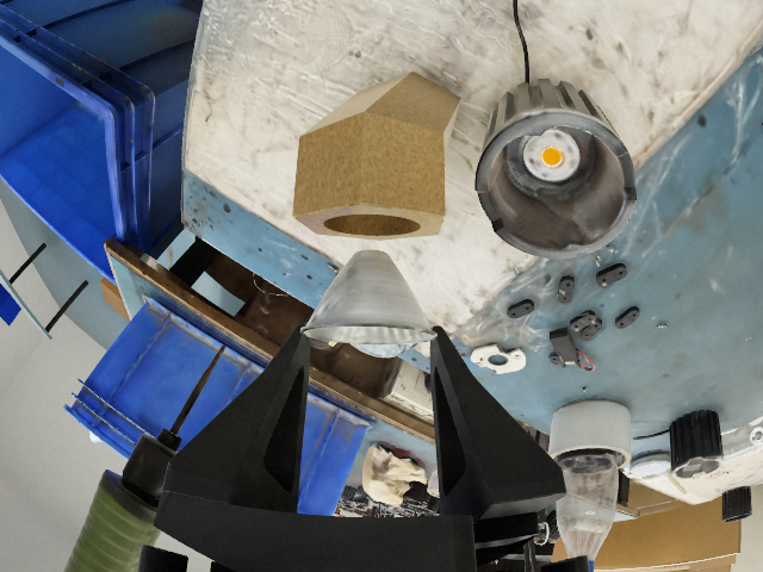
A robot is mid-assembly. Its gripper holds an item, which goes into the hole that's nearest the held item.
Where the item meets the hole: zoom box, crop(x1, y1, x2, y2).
crop(260, 190, 470, 400)
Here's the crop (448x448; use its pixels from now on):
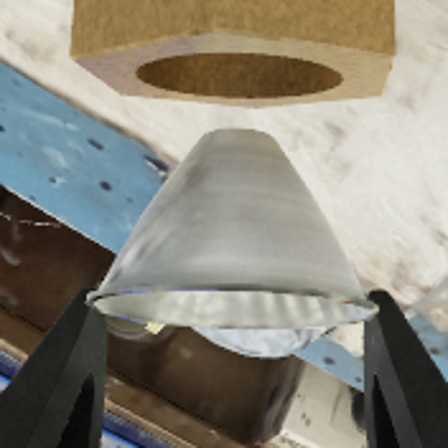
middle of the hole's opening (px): (239, 78)
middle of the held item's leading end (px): (238, 141)
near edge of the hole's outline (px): (240, 52)
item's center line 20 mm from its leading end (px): (234, 250)
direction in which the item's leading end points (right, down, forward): [0.03, -0.96, 0.27]
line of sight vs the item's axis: 70°
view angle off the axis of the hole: 77°
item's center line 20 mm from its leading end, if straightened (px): (235, 252)

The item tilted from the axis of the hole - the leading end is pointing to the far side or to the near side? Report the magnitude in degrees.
12° to the far side

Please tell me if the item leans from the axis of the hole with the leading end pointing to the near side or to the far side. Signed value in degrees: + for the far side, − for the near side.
12

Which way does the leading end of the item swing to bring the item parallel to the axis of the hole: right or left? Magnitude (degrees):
1° left

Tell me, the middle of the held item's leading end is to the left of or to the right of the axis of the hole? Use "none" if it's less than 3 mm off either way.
none

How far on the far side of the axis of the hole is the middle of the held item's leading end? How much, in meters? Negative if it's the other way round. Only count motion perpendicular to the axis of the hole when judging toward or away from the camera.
0.0016
